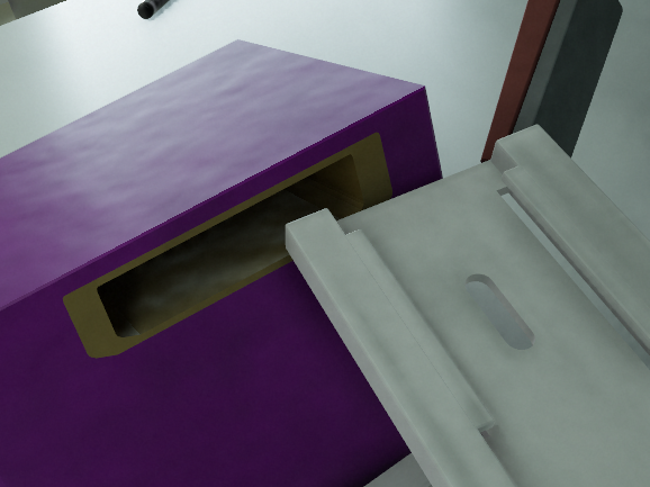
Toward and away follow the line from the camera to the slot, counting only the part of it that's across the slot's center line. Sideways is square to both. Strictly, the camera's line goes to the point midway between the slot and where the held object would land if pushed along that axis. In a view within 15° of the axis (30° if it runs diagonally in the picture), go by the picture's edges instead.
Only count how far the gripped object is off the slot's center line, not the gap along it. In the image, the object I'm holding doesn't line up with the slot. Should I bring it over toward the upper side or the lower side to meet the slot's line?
lower
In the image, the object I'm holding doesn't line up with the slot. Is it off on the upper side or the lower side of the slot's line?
upper
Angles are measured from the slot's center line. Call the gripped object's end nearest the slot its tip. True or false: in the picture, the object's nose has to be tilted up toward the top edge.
False
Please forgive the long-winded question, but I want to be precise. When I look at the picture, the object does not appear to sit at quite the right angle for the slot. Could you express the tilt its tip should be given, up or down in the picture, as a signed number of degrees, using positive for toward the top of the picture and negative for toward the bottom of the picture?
-23°
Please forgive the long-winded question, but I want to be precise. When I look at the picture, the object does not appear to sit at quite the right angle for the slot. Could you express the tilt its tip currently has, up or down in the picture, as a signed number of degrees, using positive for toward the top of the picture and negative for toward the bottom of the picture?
+23°
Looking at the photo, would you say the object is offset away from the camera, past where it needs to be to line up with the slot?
Yes
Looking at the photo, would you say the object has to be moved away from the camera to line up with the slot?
No
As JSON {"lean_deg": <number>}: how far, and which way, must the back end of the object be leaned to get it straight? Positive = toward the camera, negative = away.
{"lean_deg": 17}
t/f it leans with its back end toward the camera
false
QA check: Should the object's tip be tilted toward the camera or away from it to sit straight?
The tip should be tilted 17° away from the camera.
